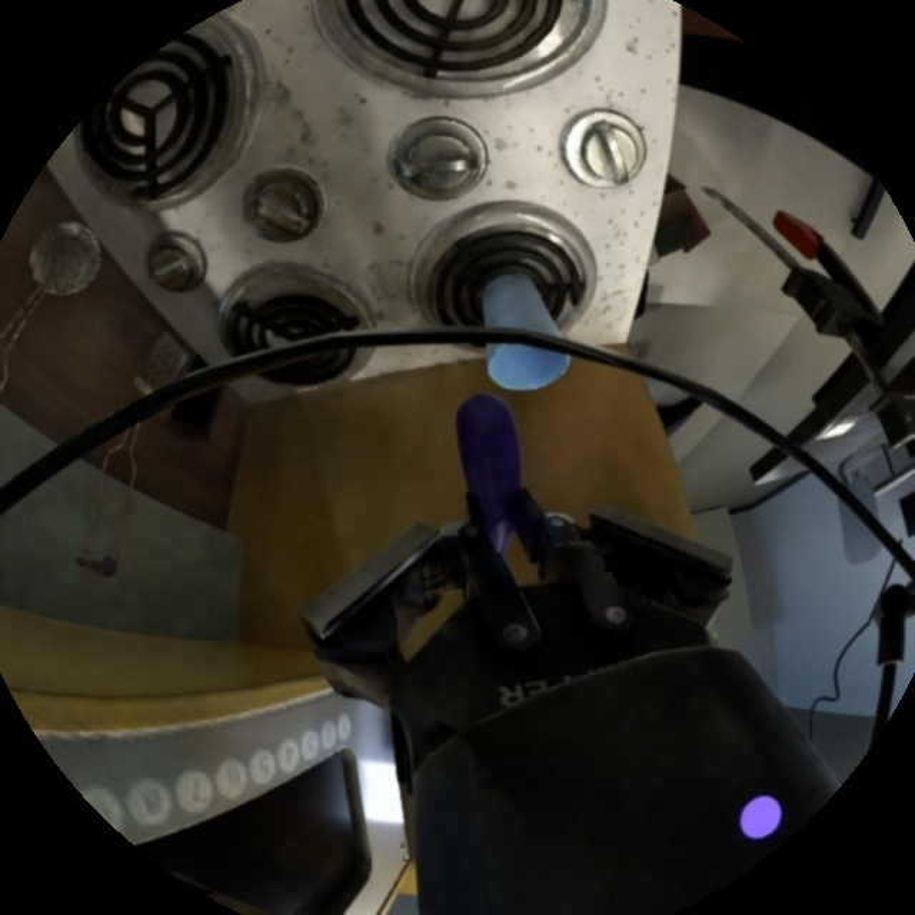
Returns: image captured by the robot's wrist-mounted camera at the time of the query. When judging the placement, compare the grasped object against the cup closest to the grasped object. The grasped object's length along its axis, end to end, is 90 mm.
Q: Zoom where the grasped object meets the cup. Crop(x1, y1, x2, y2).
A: crop(380, 280, 700, 600)
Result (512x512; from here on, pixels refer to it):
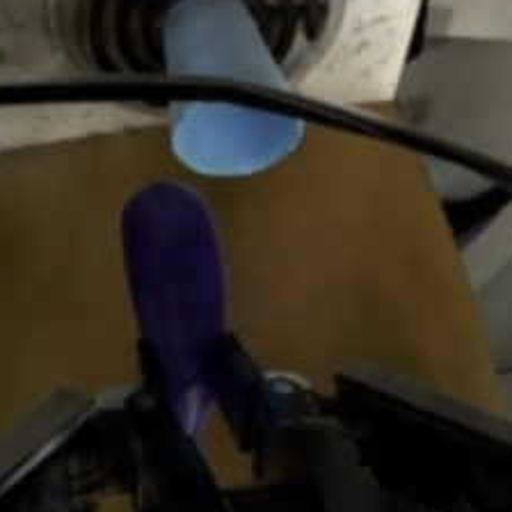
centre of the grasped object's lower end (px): (158, 183)
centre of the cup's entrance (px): (238, 135)
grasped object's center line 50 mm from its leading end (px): (182, 331)
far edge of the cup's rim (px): (241, 173)
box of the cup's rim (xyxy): [174, 90, 300, 174]
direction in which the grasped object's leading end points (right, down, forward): [-0.13, -0.97, 0.22]
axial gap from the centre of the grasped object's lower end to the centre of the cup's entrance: 19.0 mm
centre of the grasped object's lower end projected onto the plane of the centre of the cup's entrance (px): (152, 141)
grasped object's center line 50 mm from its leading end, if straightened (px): (176, 321)

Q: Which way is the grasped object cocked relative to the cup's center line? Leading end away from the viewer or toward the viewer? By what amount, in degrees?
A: toward, 14°

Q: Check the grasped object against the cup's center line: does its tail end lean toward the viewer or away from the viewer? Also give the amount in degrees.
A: away, 14°

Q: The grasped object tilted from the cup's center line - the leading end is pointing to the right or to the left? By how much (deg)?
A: 0°
